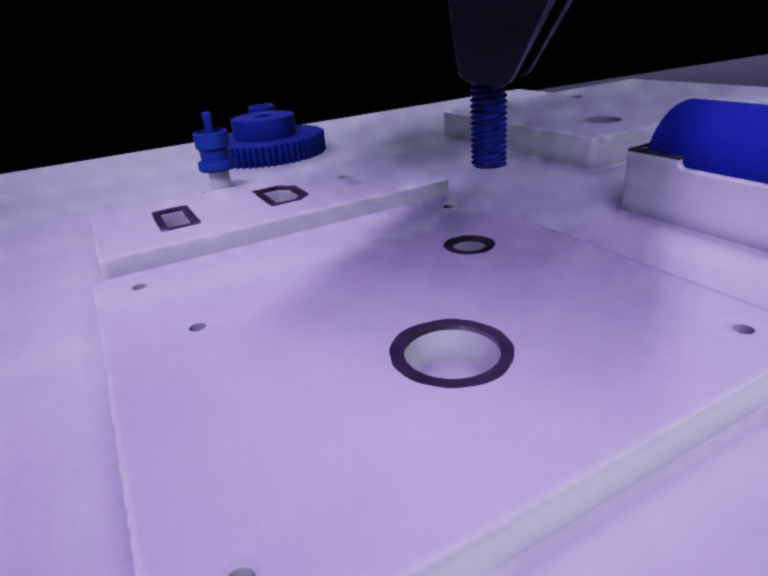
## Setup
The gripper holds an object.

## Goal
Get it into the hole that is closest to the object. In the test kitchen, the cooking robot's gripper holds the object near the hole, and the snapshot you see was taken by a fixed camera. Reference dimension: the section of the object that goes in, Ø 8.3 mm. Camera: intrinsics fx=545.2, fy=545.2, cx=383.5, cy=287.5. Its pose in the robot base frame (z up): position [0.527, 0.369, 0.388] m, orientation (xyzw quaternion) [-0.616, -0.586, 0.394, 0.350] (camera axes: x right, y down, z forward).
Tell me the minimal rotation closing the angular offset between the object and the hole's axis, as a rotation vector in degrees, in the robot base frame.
[-1, 0, 0]
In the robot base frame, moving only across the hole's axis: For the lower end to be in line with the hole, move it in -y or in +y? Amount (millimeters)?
-y, 4.7 mm
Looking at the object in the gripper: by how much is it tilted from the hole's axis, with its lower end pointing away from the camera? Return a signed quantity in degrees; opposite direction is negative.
0
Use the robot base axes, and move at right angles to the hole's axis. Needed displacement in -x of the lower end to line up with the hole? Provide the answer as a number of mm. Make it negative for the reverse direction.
0.3
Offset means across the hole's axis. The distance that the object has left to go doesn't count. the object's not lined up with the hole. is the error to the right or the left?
to the right
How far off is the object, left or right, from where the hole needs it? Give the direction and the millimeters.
4.7 mm right
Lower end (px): (488, 164)
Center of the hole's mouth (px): (469, 244)
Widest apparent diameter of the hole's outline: 35 px
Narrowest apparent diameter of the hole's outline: 13 px
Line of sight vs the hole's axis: 68°
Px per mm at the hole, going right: 4.0
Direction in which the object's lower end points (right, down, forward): [0.09, 0.89, 0.45]
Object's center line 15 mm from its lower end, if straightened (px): (489, 98)
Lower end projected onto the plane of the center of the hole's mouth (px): (488, 243)
